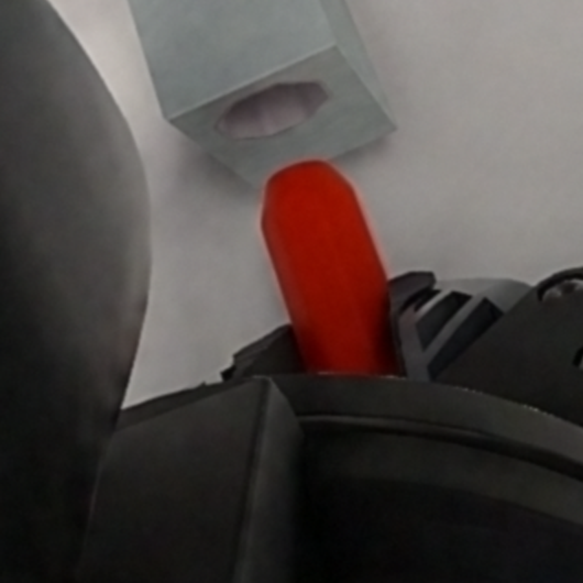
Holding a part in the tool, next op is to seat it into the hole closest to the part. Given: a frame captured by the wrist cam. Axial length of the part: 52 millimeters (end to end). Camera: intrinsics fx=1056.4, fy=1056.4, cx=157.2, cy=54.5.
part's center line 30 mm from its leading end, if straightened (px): (355, 334)
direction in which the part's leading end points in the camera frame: [-0.24, -0.83, 0.51]
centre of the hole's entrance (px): (273, 111)

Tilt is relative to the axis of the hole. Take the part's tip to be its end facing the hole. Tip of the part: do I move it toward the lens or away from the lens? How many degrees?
Toward the lens, 3°

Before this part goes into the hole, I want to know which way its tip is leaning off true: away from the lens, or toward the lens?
Away from the lens

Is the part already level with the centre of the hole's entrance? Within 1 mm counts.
no
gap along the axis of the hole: 14 mm
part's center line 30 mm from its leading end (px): (353, 333)
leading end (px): (297, 176)
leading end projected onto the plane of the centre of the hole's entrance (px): (274, 112)

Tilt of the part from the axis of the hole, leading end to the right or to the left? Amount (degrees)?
0°
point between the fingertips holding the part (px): (361, 344)
